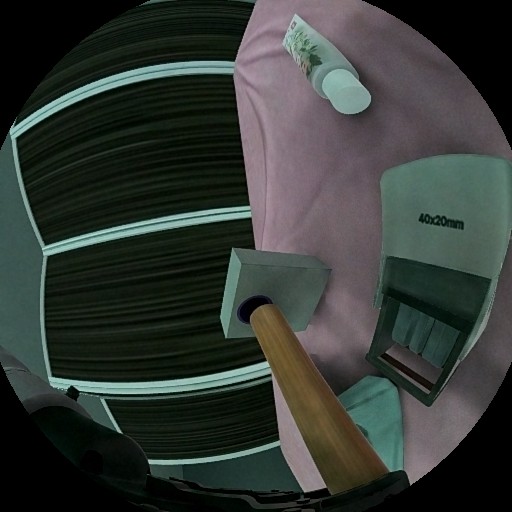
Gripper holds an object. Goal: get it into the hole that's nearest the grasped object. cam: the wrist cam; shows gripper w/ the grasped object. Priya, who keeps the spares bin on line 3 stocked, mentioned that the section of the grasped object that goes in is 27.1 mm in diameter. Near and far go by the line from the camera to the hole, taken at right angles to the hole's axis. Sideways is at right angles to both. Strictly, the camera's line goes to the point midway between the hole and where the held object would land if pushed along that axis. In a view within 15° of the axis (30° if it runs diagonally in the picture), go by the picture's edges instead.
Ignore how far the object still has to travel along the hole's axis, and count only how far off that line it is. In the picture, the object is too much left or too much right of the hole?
Too much right
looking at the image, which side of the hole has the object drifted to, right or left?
right
